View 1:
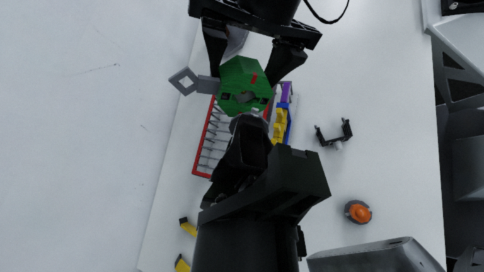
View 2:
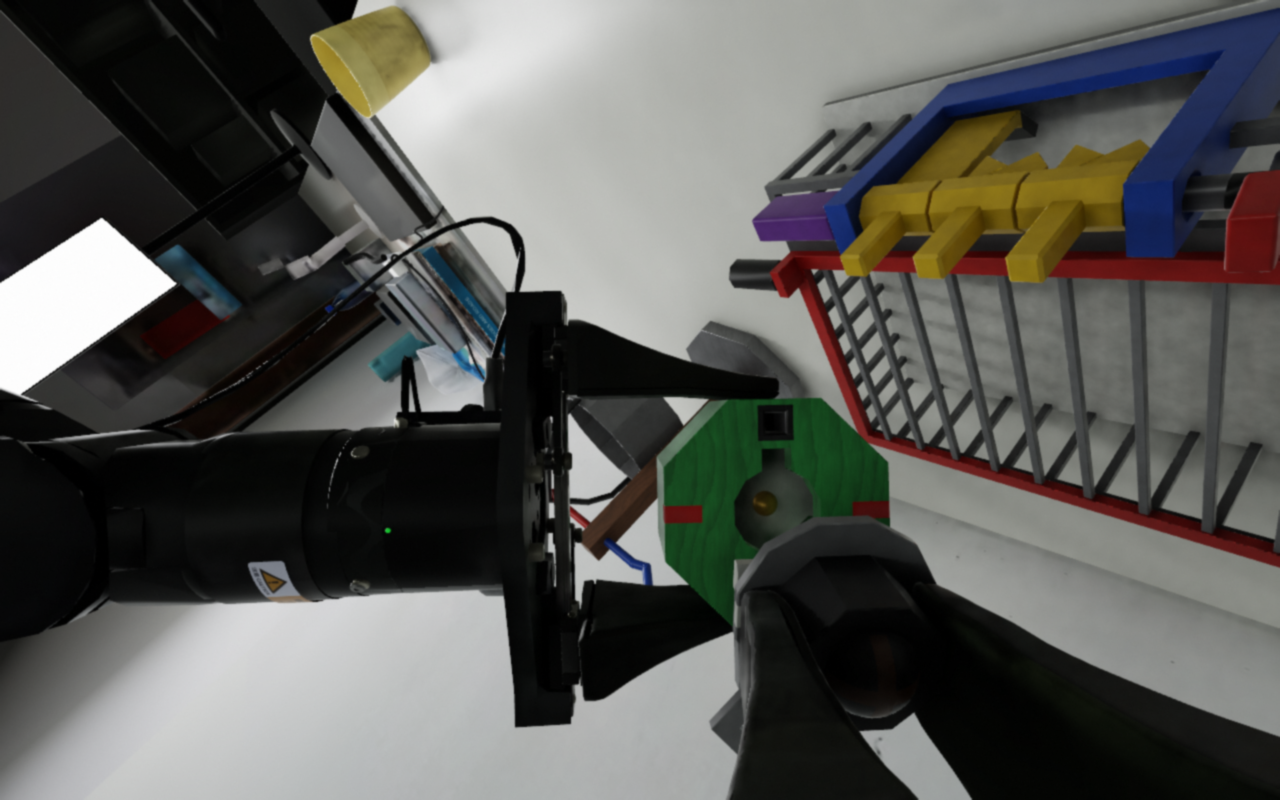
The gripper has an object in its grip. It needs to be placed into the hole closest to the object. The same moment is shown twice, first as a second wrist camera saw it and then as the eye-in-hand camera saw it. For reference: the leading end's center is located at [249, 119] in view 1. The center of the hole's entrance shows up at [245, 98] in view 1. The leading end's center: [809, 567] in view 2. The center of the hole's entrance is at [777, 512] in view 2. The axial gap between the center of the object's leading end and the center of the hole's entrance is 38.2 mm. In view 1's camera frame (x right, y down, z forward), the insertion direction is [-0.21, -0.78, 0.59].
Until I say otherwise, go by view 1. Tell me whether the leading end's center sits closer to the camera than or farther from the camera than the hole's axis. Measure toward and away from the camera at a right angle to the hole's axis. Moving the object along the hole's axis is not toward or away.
Closer
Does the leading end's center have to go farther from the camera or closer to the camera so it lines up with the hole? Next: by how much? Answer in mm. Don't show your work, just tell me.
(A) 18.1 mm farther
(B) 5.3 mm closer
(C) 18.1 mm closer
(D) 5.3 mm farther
D
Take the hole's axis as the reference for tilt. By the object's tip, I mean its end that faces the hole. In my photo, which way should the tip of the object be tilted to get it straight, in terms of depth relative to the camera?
Toward the camera
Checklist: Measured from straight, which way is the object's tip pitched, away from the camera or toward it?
The tip is pitched 9.0° away from the camera.
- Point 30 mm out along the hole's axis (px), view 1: [251, 115]
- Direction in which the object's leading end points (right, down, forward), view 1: [0.10, -0.74, 0.66]
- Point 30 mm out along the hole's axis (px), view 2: [809, 534]
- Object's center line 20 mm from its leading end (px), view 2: [844, 626]
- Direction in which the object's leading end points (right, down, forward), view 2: [-0.05, -0.29, 0.95]
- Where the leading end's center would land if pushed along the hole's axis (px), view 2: [768, 532]
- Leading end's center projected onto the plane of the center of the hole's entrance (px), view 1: [242, 96]
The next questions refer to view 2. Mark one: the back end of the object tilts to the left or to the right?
right
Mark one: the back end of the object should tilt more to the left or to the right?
left
